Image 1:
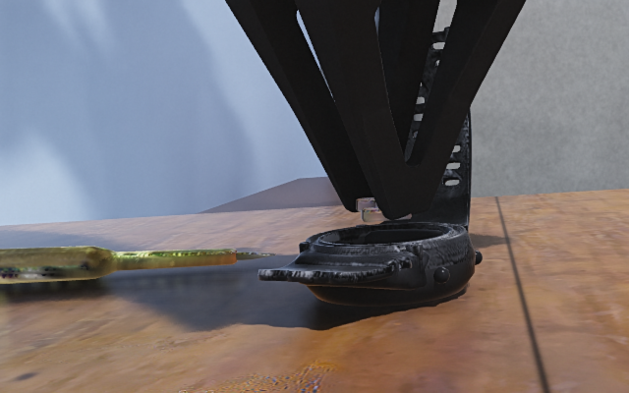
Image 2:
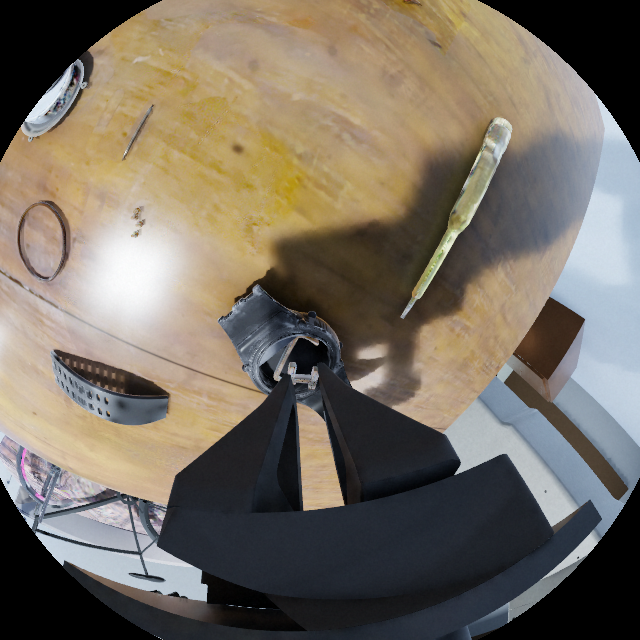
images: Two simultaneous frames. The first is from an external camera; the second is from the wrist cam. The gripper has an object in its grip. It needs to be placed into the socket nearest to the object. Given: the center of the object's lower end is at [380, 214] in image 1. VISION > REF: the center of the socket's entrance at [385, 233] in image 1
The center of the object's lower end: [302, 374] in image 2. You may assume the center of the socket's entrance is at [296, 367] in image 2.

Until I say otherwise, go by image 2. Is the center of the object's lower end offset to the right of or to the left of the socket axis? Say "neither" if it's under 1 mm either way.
right
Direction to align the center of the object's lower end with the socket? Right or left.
left
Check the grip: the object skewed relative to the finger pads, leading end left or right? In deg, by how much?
Hard to tell from this view: probably between 9° left and 21° right. A closer look or another angle would help.
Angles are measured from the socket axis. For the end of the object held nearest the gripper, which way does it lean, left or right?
left
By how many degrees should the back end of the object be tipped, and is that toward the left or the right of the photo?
9°, toward the right.
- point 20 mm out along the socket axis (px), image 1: [379, 162]
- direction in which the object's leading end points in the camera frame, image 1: [0.01, 0.97, 0.24]
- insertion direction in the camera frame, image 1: [0.08, 0.99, 0.09]
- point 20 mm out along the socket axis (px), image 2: [306, 397]
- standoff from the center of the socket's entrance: 0.005 m
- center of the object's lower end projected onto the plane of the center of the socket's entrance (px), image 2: [299, 366]
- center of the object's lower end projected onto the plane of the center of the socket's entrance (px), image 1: [382, 233]
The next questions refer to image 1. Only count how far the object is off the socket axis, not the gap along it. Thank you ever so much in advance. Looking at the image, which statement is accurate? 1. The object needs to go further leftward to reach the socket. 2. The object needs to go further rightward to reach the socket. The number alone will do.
2
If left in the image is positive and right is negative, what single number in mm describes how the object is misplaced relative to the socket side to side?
+1 mm
